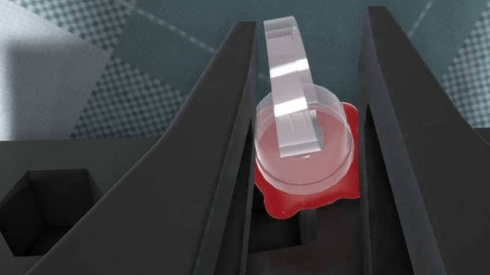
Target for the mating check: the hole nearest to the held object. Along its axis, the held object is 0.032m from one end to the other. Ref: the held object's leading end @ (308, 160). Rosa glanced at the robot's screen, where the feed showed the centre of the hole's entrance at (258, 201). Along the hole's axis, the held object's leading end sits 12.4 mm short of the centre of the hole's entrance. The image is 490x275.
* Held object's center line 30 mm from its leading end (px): (283, 52)
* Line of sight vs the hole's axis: 34.6°
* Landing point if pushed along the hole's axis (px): (300, 200)

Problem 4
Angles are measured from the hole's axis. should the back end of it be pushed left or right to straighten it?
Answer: right

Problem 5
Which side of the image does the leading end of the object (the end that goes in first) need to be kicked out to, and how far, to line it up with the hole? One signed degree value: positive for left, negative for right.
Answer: 12.3°

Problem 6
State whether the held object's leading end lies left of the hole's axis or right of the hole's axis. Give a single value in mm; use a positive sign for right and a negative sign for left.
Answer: 7.7

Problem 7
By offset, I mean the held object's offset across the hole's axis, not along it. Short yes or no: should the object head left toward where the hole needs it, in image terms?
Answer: Yes

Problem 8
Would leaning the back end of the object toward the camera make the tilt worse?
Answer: Yes

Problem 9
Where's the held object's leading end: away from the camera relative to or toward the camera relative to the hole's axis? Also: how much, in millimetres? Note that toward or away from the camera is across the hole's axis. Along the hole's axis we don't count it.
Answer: Away, 1.6 mm

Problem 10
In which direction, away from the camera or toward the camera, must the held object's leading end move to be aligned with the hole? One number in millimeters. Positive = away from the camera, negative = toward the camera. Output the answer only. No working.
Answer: -1.6
